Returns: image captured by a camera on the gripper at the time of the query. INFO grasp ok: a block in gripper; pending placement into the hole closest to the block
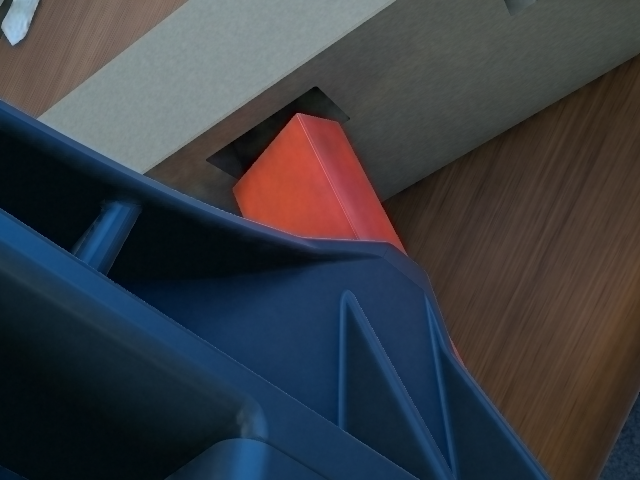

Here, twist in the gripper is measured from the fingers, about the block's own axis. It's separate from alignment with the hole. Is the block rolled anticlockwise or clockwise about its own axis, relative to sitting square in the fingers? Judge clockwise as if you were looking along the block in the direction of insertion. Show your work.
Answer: Across its leading end, its midline runs from (252, 191) to (318, 116)
Square in the fingers, that would run from (247, 190) to (323, 117)
So it's rolled about 7° anticlockwise
Final answer: anticlockwise
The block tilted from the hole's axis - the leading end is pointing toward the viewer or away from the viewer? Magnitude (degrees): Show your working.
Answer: If it were straight, the block would be seen about 56° from end-on
It's seen about 57° from end-on
Its back end leans 57 - 56 = 1° away from the viewer, so its leading end points toward the viewer
Final answer: toward, 1°
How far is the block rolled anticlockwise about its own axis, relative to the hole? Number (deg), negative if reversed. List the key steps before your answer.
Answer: Across its leading end, its midline runs from (252, 191) to (318, 116)
Matched to the hole, that would run from (238, 187) to (331, 122)
So it's rolled about 20° anticlockwise
Final answer: 20
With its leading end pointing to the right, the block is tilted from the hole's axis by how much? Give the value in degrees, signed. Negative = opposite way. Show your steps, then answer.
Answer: Leading end at (283, 155)
20 mm back along its center line: (314, 223)
If it were straight, that would be at (309, 224)
The difference has a component of 5.7 px to the right
At about 4.41 px/mm, that's 5.7 / 4.41 = 1.3 mm
Its back end leans asin(1.3 / 20) = 4° that way, so its leading end points to the left
Final answer: -4
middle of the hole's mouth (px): (278, 139)
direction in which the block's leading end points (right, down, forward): [-0.38, -0.83, 0.42]
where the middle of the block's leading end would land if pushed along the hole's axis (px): (277, 138)
